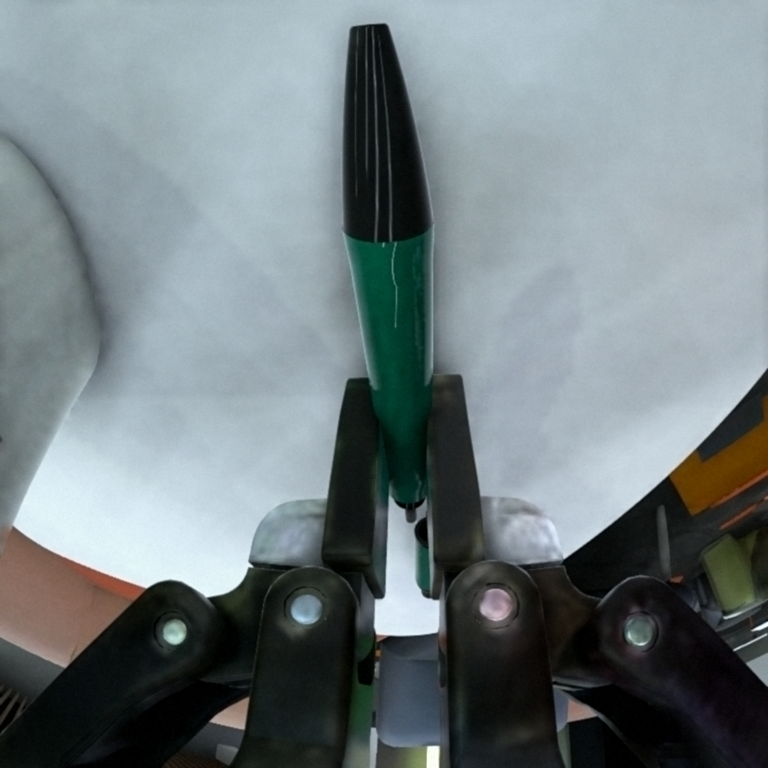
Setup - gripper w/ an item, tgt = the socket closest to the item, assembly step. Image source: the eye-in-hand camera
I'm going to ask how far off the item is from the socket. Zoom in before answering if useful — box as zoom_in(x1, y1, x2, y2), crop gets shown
zoom_in(330, 430, 490, 590)
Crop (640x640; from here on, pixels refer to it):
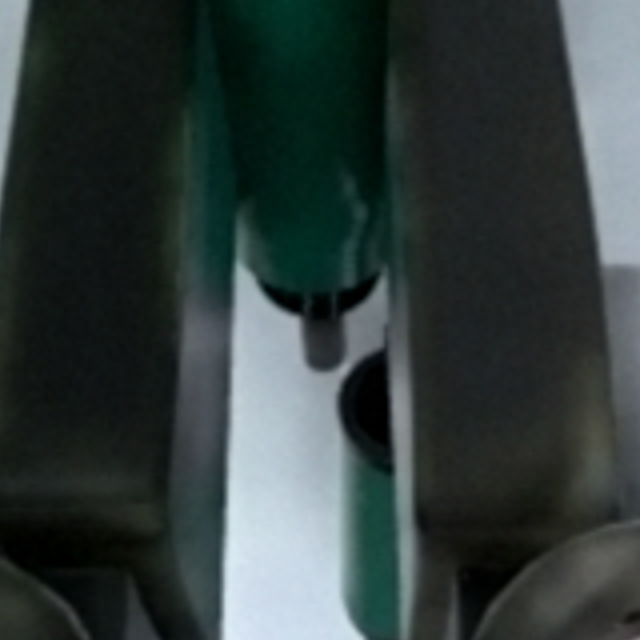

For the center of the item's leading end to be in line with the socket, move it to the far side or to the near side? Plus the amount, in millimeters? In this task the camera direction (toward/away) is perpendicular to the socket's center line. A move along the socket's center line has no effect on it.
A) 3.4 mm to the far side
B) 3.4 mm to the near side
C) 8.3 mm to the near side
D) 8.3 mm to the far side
A

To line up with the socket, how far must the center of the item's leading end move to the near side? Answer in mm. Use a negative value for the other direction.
-3.4

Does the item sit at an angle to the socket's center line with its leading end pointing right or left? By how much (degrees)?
0°

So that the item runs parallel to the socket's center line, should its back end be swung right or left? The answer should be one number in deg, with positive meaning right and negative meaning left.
0

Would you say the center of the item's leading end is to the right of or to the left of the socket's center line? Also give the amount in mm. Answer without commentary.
6.2 mm left

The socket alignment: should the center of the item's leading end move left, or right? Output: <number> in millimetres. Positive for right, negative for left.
6.2

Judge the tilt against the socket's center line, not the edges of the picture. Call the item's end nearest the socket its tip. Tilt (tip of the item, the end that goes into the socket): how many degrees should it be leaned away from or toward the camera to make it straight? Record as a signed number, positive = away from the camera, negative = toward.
-10°
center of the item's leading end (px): [324, 352]
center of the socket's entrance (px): [408, 402]
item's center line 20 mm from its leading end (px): [315, 229]
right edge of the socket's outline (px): [463, 400]
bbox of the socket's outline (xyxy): [354, 356, 462, 448]
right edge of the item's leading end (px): [347, 352]
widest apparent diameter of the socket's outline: 109 px
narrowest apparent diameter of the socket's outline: 92 px
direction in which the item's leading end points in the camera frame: [0.08, 0.66, 0.75]
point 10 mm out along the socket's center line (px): [410, 335]
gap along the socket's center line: 13.4 mm
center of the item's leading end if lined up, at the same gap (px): [411, 311]
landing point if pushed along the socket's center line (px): [328, 441]
